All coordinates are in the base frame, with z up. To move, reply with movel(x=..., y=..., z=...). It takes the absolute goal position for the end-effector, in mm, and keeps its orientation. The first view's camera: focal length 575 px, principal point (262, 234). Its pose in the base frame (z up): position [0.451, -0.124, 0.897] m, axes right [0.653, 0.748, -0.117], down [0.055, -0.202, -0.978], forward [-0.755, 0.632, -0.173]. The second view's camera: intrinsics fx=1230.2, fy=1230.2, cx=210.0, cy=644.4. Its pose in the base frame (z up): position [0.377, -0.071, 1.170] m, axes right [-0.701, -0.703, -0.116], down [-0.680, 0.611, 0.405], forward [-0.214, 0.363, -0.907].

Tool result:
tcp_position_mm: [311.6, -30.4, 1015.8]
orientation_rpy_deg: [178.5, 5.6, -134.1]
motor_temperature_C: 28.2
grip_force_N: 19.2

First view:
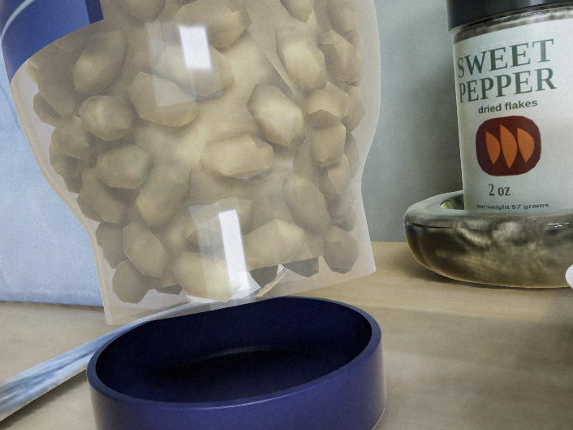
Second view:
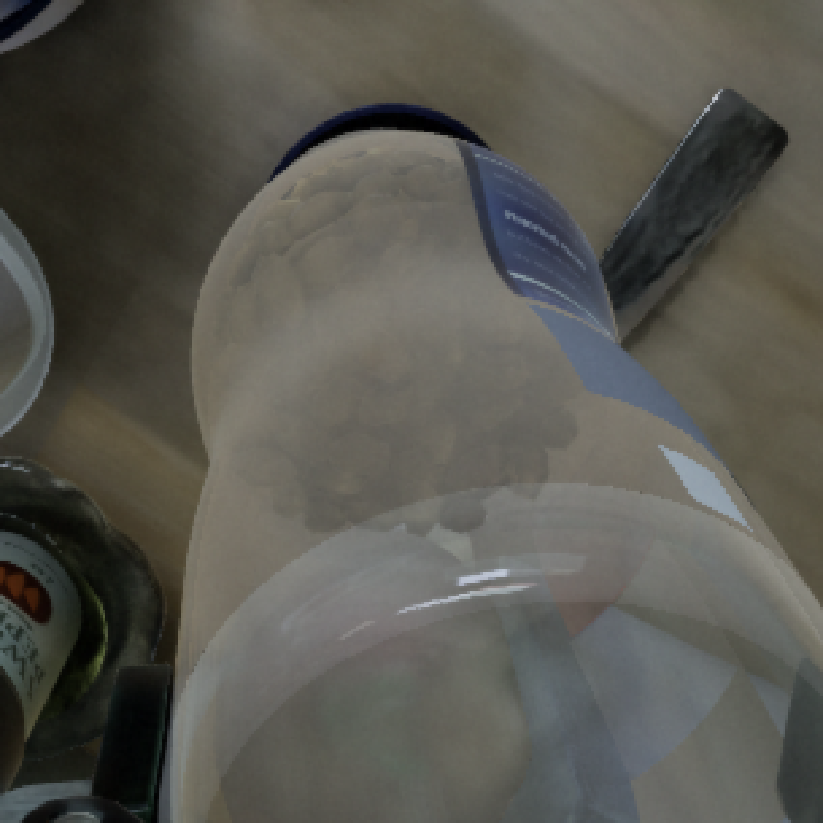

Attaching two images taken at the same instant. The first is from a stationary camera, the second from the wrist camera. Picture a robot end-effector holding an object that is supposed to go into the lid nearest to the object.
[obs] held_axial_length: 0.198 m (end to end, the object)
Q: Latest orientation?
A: [178.5, 5.6, -134.1]
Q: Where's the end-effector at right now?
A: [311.6, -30.4, 1015.8]
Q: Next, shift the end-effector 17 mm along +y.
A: movel(x=311.6, y=-13.4, z=1015.8)
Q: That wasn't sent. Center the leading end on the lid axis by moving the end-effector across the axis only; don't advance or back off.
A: movel(x=310.8, y=-33.6, z=1015.8)
